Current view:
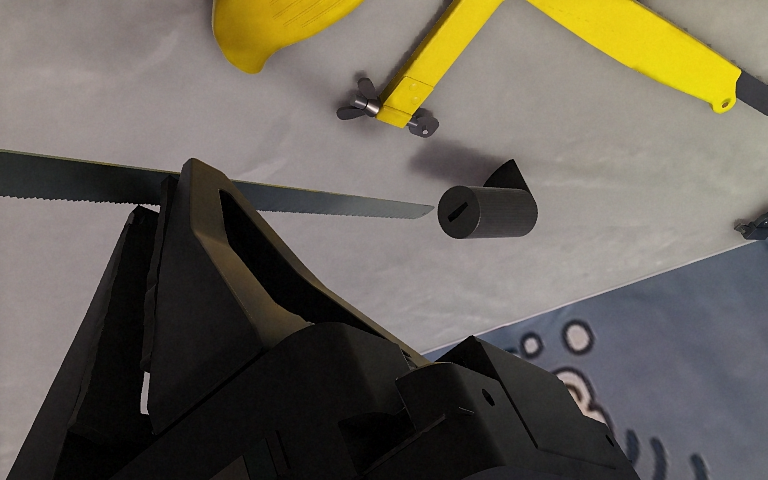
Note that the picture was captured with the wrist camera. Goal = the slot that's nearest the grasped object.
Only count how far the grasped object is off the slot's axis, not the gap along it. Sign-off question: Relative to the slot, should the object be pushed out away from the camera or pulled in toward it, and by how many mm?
Out away from the camera, 2.8 mm
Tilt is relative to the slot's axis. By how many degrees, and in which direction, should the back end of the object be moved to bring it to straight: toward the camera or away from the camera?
22.0°, away from the camera
